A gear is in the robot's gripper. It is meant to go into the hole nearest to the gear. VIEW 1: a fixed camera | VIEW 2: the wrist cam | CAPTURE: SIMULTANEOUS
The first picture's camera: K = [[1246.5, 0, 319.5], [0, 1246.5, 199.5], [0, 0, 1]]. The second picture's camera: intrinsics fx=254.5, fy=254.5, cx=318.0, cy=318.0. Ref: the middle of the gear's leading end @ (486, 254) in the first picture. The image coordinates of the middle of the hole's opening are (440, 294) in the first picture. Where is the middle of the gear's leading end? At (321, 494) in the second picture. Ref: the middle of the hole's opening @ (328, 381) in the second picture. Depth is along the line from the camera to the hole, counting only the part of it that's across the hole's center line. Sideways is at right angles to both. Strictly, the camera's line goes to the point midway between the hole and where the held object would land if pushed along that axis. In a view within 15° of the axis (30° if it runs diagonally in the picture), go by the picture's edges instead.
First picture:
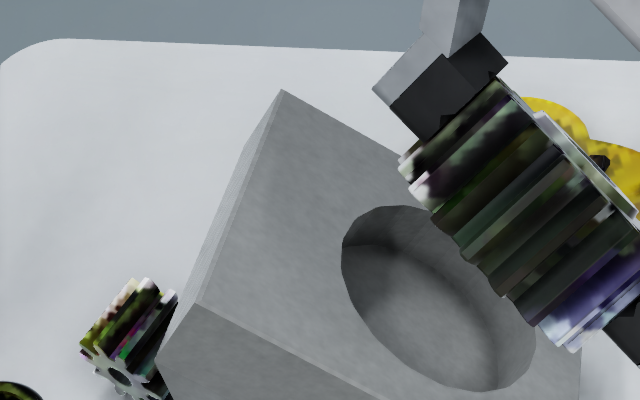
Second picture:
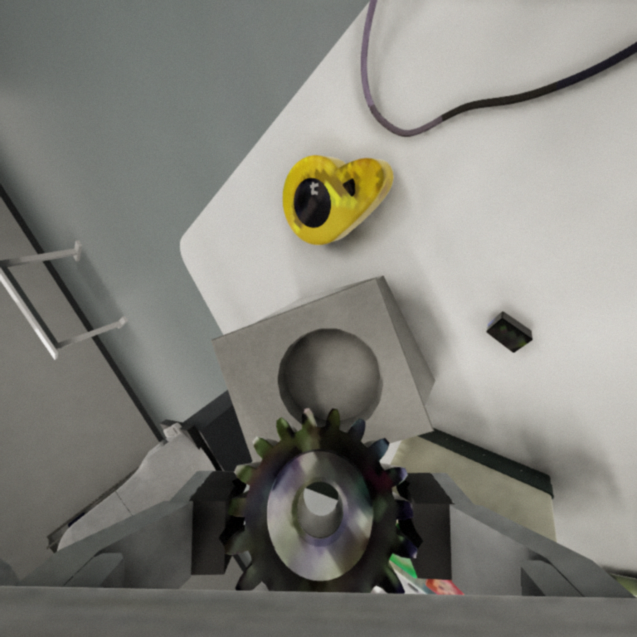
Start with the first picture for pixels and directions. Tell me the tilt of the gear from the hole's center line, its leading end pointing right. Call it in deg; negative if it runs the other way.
-5
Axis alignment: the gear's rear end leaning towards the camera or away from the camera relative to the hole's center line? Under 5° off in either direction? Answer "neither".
away
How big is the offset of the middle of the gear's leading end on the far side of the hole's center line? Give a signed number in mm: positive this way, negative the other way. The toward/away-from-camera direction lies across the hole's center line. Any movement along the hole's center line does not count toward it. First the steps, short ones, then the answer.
The first picture: leading end at (486, 254), hole at (440, 294)
The second picture: leading end at (321, 494), hole at (328, 381)
Let g be the gap along the axis, d the offset away from the first picture's camera, and s the offset to the right in the first picture
s ≈ 1.5 mm
In the first picture it looks 11.6 mm out along the axis: 0.78 g + 0.63 d = 11.6
In the second picture it looks 36.5 mm out along the axis: 0.27 g - 0.91 d - 0.32 s = 36.5
Solving: g = 38.5 mm, d = -29.2 mm
Answer: -29.2
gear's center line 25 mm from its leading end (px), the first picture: (582, 166)
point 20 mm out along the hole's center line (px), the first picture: (487, 242)
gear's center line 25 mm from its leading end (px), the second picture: (320, 508)
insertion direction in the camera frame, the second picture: [0.14, -0.01, 0.99]
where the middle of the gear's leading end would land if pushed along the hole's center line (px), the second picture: (330, 440)
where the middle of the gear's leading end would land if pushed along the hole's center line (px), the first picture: (387, 362)
